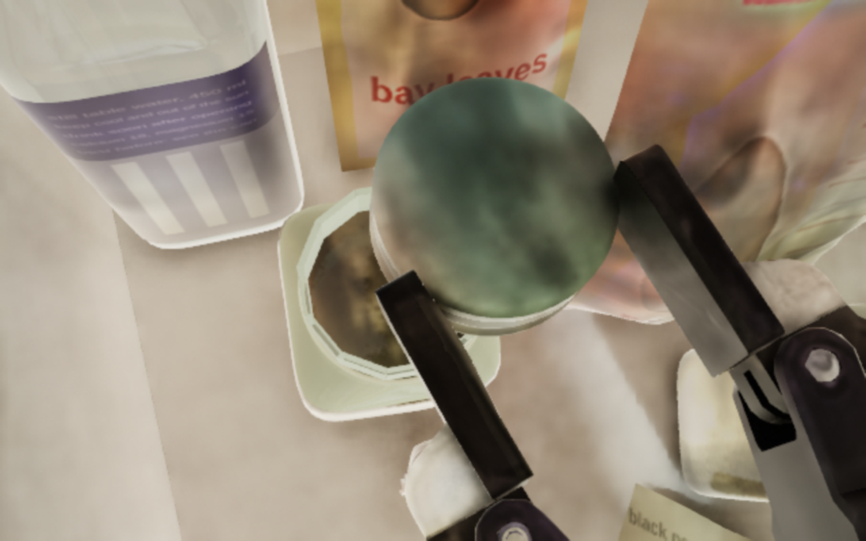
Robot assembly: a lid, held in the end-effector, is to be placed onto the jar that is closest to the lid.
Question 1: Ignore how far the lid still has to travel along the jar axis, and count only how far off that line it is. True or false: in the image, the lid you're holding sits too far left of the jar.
False
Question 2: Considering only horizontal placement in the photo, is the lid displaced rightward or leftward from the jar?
It's displaced rightward.
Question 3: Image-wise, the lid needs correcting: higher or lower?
Lower
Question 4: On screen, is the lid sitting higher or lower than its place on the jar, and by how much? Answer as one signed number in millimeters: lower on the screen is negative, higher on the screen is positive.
+9 mm
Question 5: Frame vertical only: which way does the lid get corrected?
Toward the bottom
